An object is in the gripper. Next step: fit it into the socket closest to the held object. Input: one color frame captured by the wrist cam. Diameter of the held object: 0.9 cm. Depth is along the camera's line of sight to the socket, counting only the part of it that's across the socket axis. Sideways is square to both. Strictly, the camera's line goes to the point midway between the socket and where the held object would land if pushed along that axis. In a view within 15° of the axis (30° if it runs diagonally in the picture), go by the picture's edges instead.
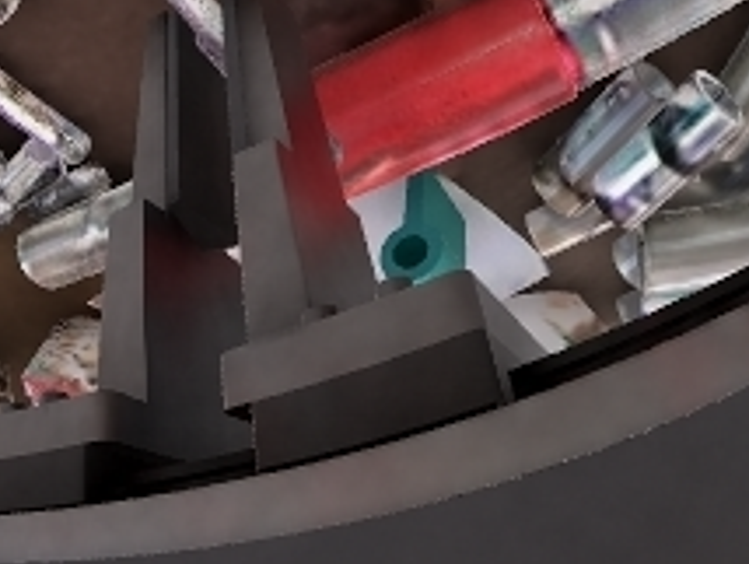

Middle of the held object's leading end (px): (325, 159)
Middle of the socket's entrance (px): (410, 251)
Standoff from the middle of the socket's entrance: 48.2 mm
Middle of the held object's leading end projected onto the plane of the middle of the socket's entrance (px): (409, 259)
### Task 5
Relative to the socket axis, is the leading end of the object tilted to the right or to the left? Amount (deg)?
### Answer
0 deg
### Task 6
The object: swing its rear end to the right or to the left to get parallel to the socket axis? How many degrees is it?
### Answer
0 deg
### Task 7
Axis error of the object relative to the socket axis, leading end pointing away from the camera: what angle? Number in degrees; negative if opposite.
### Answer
-1
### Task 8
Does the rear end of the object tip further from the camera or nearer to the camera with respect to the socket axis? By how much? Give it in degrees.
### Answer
Further, 1 deg
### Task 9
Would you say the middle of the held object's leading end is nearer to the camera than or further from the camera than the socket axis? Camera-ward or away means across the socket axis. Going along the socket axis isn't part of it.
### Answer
Nearer
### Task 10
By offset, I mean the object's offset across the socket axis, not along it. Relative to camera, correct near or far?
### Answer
Far
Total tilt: 1 deg
